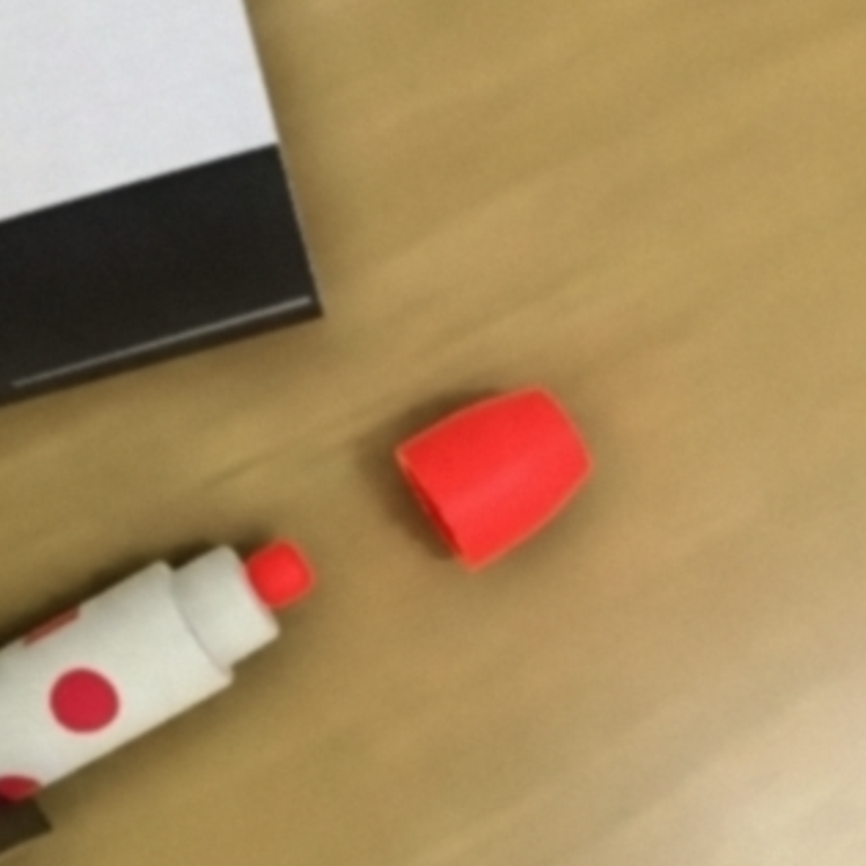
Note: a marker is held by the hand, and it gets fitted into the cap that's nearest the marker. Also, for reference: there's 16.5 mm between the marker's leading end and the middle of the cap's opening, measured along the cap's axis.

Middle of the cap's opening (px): (433, 510)
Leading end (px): (303, 559)
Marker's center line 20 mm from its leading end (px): (162, 640)
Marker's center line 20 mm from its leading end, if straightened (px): (162, 641)
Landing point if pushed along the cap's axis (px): (419, 490)
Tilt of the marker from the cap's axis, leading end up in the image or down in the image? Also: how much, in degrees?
0°
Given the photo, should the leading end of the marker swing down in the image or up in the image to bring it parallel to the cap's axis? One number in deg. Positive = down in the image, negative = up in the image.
0
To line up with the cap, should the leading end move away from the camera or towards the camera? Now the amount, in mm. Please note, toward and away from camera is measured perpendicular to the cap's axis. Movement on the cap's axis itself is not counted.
Unclear from this view: probably between 6 mm towards and 11 mm away. I'd look again from closer, or from another side.
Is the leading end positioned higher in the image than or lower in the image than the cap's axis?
Higher
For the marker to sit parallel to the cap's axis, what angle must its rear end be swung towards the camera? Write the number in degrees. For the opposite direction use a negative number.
0
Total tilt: 0°
